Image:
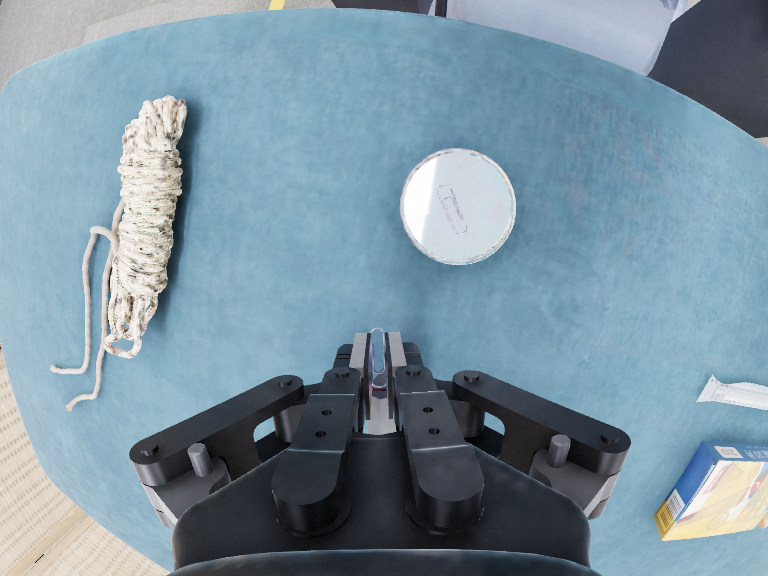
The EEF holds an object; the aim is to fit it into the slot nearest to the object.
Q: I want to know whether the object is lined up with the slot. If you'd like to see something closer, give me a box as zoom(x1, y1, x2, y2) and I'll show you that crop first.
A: zoom(330, 310, 430, 410)
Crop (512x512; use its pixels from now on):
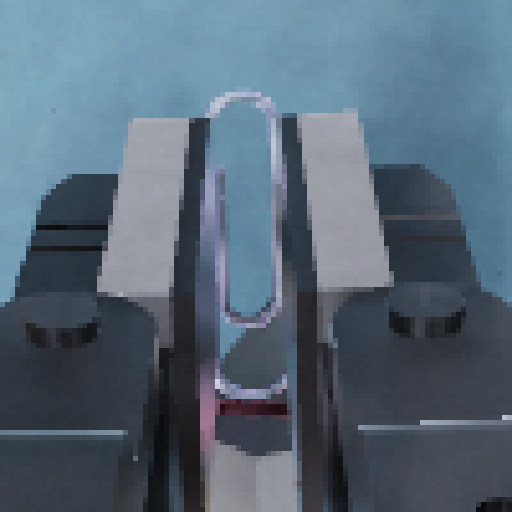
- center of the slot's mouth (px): [273, 409]
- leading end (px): [254, 400]
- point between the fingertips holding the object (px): [247, 253]
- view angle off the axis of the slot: 61 degrees
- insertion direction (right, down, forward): [0.04, 0.97, 0.23]
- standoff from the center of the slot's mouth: 1.2 mm
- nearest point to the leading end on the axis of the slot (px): [273, 397]
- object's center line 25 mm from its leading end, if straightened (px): [242, 142]
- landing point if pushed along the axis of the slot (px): [255, 411]
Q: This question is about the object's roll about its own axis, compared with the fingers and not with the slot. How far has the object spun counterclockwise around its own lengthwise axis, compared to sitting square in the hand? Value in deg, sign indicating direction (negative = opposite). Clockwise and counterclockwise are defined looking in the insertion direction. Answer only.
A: 14
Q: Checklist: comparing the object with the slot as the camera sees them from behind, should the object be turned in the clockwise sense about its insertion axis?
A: Yes
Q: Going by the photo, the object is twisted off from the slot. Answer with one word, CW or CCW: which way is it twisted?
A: CCW
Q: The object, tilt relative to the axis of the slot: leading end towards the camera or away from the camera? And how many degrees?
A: towards, 8 degrees
